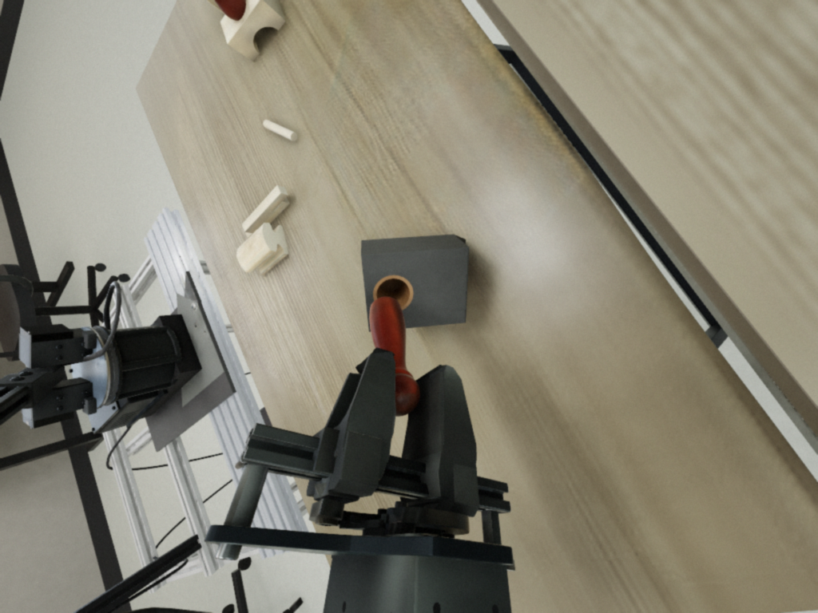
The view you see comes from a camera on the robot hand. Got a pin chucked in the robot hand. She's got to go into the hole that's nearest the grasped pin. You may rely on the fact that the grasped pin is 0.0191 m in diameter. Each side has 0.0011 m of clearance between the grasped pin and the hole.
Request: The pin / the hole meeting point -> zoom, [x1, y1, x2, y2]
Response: [300, 250, 460, 410]
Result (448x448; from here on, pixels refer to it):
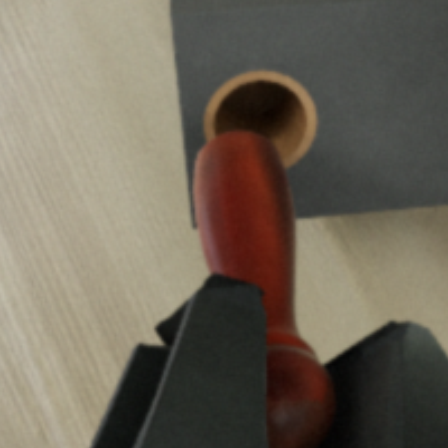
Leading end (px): (238, 165)
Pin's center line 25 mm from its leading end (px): (249, 240)
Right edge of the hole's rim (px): (306, 116)
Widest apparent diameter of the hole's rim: 93 px
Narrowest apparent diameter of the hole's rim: 85 px
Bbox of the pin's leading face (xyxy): [194, 128, 281, 200]
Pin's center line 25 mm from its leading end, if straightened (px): (246, 223)
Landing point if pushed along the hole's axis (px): (232, 128)

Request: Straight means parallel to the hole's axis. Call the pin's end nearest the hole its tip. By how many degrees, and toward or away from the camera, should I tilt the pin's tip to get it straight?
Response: 9 degrees, away from the camera.

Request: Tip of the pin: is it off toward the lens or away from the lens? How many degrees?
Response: Toward the lens, 9°

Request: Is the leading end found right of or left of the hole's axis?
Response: Left

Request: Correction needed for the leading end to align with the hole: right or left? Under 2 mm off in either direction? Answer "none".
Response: Right
